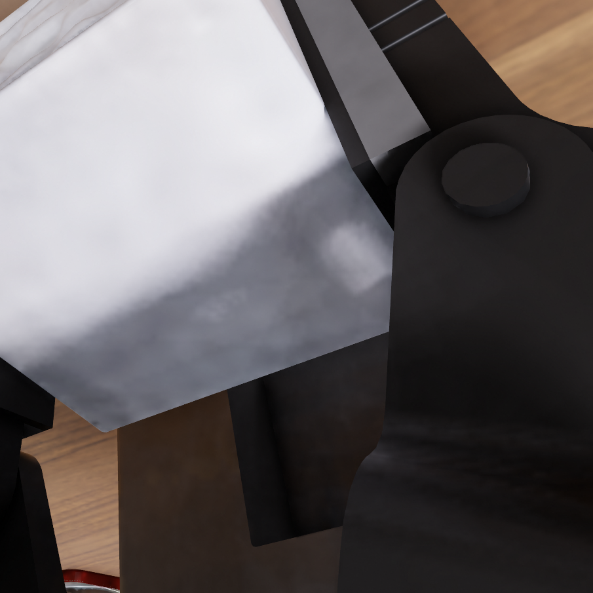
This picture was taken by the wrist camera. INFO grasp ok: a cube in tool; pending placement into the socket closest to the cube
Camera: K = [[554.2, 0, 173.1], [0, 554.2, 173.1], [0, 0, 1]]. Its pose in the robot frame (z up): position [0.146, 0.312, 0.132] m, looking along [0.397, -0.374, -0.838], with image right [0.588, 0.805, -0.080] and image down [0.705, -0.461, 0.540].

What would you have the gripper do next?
Swing the cube's rear end 12° toward the bottom of the picture, pivoting on its leading end. Move the cube 3.7 mm to the right and 9.8 mm toward the bottom of the picture. Then guide it straight in.

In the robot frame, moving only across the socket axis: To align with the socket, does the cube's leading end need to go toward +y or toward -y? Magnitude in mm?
2.6 mm +y

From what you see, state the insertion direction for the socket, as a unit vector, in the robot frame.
[0.96, 0.00, -0.28]

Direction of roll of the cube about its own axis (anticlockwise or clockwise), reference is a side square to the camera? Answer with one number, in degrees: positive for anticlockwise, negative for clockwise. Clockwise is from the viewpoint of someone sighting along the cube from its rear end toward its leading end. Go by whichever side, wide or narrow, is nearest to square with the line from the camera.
-24

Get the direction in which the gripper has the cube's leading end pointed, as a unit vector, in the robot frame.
[1.00, -0.02, -0.07]

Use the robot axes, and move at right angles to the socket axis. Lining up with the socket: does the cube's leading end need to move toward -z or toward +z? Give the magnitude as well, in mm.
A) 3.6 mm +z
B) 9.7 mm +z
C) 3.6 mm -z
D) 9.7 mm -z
B

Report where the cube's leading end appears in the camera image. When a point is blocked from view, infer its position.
(244, 254)

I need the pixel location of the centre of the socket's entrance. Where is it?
(347, 361)

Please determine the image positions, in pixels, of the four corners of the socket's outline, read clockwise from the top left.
(212, 299), (430, 200), (577, 468), (251, 547)

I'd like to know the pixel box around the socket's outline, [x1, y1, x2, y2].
[212, 200, 577, 547]

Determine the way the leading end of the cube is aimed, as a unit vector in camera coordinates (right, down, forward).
[0.58, 0.67, 0.47]

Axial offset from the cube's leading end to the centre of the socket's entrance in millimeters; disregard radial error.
31.8 mm

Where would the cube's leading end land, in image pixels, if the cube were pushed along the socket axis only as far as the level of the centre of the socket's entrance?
(321, 320)

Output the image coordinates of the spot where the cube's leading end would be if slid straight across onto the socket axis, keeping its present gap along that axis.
(269, 299)
